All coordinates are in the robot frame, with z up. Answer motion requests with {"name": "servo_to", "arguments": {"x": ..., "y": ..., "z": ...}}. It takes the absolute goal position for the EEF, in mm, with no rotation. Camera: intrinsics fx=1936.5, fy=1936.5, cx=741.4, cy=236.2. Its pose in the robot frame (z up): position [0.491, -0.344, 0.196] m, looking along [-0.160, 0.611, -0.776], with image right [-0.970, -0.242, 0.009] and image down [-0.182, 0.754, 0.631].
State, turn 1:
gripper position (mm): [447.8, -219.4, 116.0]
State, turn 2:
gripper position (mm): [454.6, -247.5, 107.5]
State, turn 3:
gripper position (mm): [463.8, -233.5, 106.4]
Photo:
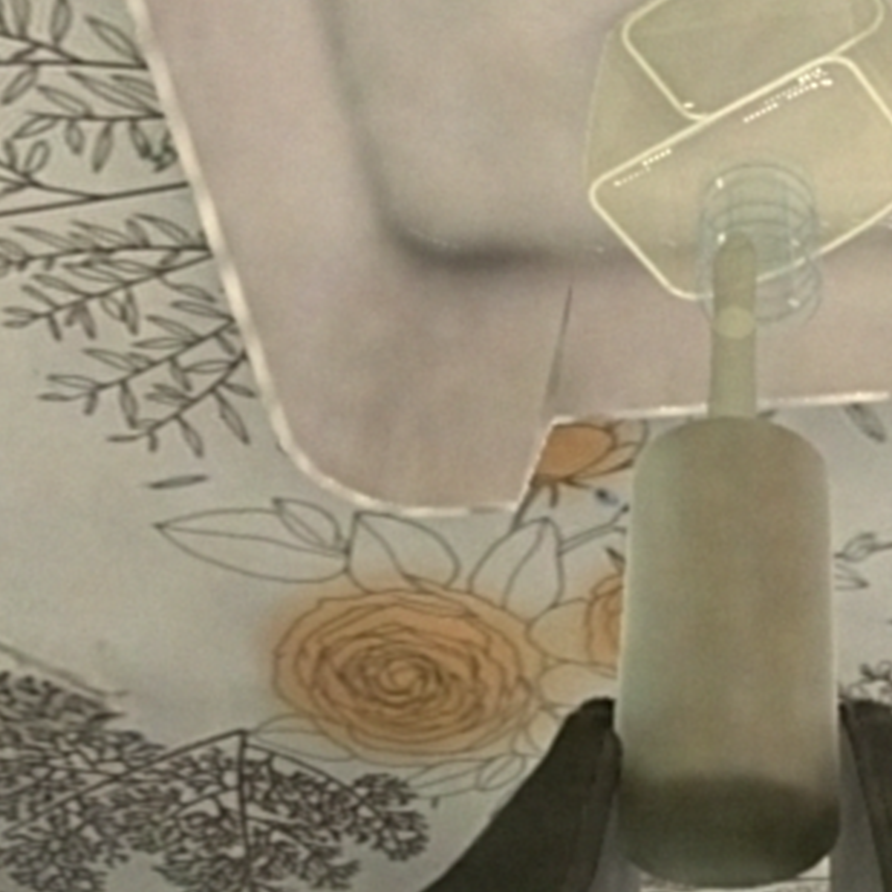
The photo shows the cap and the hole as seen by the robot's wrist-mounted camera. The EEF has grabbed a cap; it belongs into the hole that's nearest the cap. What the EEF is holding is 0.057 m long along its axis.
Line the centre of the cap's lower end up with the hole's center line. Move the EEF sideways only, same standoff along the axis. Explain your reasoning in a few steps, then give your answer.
Now at [463.8, -233.5, 106.4]
Move by [-3.9, 6.5, 0.0]
x: 463.8 - 3.9 = 459.9
y: -233.5 + 6.5 = -227.0
z: 106.4 + 0.0 = 106.4
So: {"name": "servo_to", "arguments": {"x": 459.9, "y": -227.0, "z": 106.4}}
